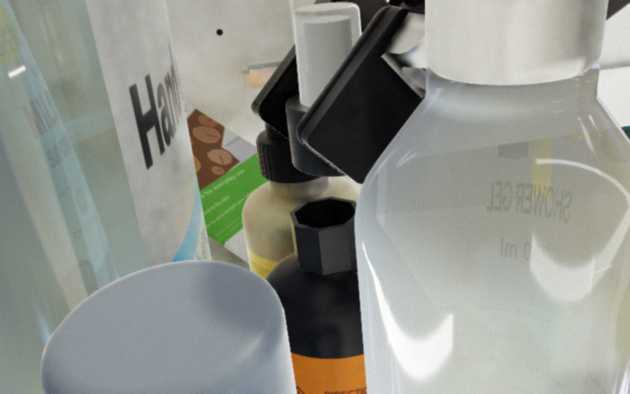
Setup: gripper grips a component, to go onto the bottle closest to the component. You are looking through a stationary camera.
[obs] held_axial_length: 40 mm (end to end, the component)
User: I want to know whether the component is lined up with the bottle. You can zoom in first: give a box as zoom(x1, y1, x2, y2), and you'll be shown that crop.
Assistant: zoom(220, 0, 580, 360)
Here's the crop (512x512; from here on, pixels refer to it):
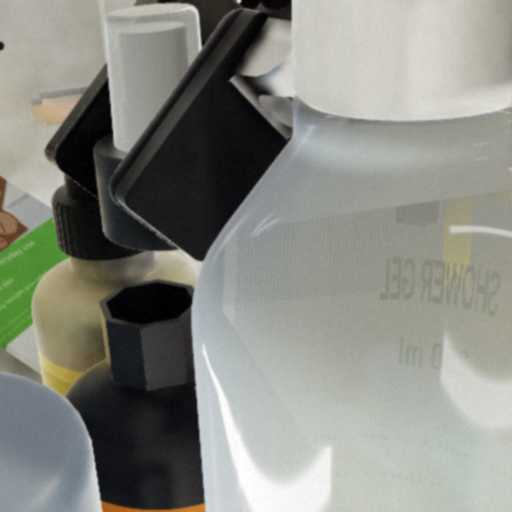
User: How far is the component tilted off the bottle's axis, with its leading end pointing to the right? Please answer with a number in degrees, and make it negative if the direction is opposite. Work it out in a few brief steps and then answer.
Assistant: Leading end at (168, 225)
30 mm back along its center line: (155, 69)
If it were straight, that would be at (155, 69)
The difference has a component of 0.4 px to the left
At about 5.62 px/mm, that's 0.4 / 5.62 = 0.1 mm
Its tail end leans asin(0.1 / 30) = 0° that way
Answer: 0
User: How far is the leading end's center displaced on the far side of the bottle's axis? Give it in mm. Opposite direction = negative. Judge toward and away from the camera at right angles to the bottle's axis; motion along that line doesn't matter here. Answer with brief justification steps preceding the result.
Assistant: Leading end at (168, 225), bottle at (149, 302)
Gap along the axis ≈ 14.2 mm
Pushed straight on, it lands at (174, 289)
Its miss has a component of 10.3 px further from the camera
Scale that way ≈ 2.26 px/mm
Offset = 10.3 / 2.26 = 4.6 mm
Answer: 4.6
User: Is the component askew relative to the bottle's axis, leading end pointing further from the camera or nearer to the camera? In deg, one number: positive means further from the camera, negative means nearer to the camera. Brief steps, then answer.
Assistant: If it were straight, the component would be seen about 68° from end-on
It's seen about 68° from end-on
Its tail end leans 68 - 68 = 0°
Answer: 0
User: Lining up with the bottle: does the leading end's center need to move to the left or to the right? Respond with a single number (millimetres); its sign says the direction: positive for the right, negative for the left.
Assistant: -5.0
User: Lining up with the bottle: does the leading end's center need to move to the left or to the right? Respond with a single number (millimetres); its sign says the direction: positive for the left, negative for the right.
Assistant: 5.0
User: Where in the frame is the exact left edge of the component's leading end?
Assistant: (102, 231)
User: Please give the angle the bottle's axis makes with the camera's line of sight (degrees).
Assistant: 63
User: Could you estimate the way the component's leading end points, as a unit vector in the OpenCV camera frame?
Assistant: [0.10, 0.89, 0.44]
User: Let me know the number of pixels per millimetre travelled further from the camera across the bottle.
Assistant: 2.3
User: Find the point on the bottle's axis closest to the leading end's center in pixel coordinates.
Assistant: (143, 236)
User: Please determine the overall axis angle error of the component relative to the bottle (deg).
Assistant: 1
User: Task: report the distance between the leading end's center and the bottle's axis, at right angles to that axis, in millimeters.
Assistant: 6.8
